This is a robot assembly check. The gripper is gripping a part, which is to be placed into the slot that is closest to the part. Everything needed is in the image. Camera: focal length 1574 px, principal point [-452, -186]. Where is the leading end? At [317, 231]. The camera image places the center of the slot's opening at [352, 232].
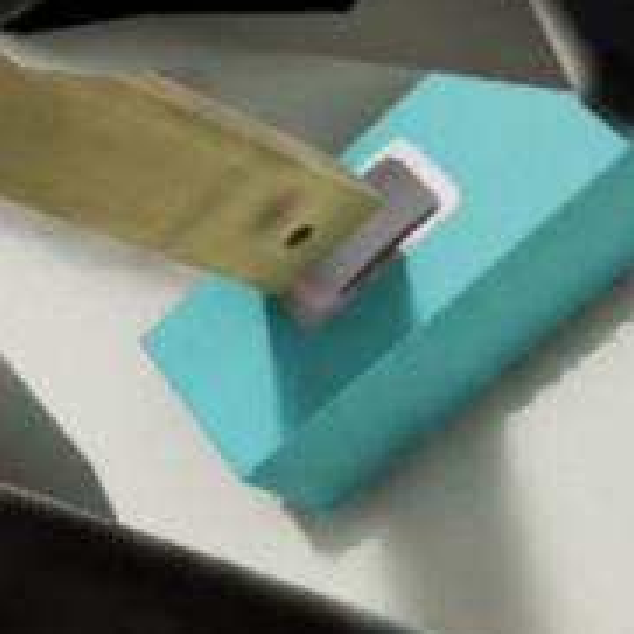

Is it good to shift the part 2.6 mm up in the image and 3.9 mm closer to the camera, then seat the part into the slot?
No. Swing the part's tail end 3 degrees up in the image and 6 degrees farther from the camera, pivoting on its leading end. Then make that move, and slide it straight in.
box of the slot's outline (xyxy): [276, 156, 436, 312]
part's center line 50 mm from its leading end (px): [166, 166]
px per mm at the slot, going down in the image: 6.6
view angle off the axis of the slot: 27 degrees
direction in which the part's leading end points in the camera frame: [0.71, 0.34, 0.62]
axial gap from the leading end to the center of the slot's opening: 1.3 mm
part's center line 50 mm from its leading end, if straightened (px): [143, 133]
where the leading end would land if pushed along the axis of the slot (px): [321, 234]
